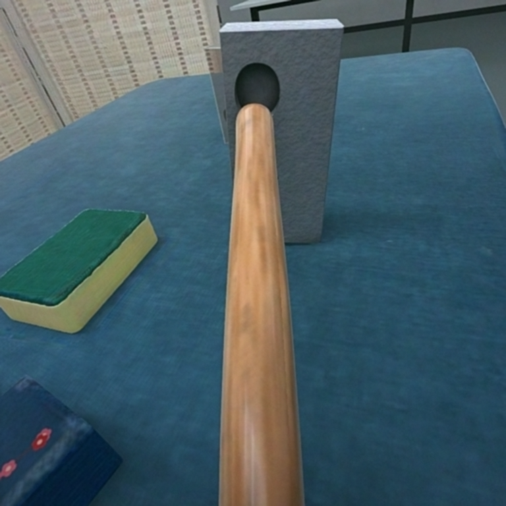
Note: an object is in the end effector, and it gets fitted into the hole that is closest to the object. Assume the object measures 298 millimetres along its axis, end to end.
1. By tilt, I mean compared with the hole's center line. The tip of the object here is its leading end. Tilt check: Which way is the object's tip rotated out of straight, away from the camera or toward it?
The tip is rotated 5.9° toward the camera.
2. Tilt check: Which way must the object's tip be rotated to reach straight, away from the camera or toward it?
The tip must be rotated 5.9° away from the camera.
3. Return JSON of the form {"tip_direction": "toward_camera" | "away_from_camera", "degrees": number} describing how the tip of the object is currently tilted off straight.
{"tip_direction": "toward_camera", "degrees": 5.9}
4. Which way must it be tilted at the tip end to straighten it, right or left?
right
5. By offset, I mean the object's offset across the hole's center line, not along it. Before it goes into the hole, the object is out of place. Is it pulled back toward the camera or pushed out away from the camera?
Pushed out
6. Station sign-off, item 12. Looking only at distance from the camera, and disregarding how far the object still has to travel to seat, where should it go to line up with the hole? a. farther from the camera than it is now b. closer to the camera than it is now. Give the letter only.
b
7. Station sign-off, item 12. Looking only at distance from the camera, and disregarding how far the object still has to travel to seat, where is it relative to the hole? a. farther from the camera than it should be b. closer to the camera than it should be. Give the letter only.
a
